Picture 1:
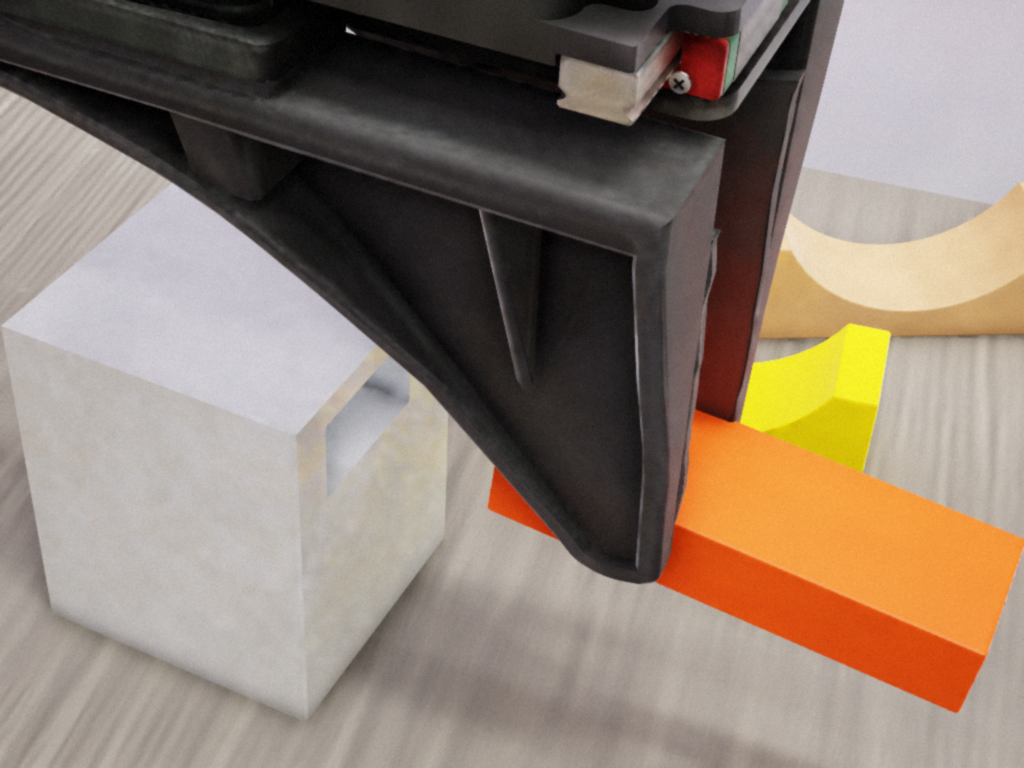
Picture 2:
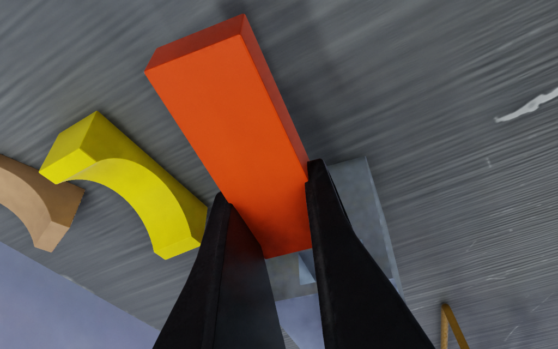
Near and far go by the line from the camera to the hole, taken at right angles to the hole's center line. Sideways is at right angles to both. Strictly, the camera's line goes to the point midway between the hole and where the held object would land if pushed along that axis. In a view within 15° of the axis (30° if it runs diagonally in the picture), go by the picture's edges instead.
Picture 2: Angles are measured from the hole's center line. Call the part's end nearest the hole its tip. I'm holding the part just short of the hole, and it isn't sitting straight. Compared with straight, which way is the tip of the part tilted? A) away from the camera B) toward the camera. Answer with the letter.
B
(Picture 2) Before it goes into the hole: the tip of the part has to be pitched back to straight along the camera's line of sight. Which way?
Away from the lens
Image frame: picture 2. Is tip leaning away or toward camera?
toward
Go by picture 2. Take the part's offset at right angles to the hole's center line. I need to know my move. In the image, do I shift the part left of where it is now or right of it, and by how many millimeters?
Right of it, 6 mm
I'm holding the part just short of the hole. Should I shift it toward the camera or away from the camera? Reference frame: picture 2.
I should shift it away from the camera.
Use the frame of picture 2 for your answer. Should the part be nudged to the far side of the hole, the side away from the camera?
Yes
